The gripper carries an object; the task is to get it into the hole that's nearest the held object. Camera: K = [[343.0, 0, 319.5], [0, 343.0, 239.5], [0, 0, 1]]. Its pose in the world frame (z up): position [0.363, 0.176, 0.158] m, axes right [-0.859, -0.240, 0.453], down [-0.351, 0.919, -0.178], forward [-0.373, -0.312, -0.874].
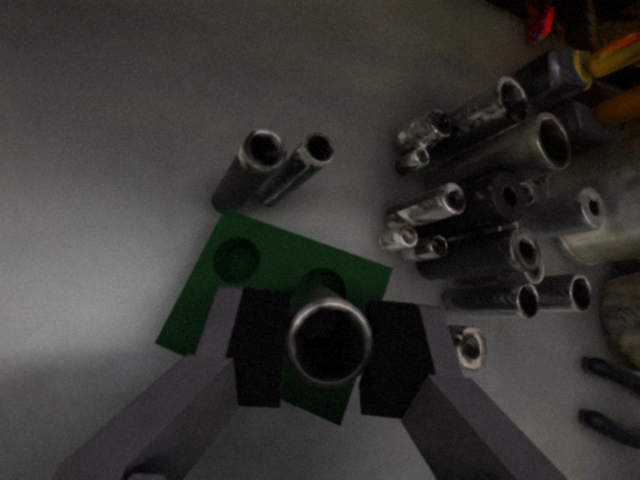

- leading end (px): [313, 306]
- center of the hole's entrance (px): [321, 292]
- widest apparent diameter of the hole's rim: 50 px
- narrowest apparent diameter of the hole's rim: 49 px
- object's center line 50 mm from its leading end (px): [324, 331]
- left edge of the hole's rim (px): [296, 292]
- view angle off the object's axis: 7 degrees
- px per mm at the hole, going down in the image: 2.6
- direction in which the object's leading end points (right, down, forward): [-0.07, 0.08, 0.99]

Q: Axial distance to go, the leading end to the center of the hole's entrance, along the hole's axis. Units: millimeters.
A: Can't tell exactly when looking along the axis: roughly 0 to 14 mm. A look from the side would help.
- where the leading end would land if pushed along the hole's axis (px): [313, 307]

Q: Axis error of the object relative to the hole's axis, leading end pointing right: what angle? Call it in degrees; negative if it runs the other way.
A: -7

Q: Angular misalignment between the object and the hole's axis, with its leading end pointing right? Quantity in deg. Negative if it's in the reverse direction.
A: -7

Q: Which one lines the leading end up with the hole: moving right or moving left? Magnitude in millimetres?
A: right, 3 mm

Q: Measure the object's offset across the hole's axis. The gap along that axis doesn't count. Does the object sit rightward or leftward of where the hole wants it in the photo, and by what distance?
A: Leftward, 3 mm

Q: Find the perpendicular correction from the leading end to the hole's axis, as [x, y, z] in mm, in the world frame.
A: [-1.3, -6.2, 0.8]

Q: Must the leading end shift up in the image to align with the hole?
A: yes

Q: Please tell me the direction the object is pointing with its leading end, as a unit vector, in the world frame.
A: [-0.34, -0.22, -0.92]

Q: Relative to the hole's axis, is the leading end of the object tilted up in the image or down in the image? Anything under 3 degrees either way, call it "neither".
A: up

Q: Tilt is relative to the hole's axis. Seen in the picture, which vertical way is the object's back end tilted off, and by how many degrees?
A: Down, 15°
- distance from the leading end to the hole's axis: 6 mm
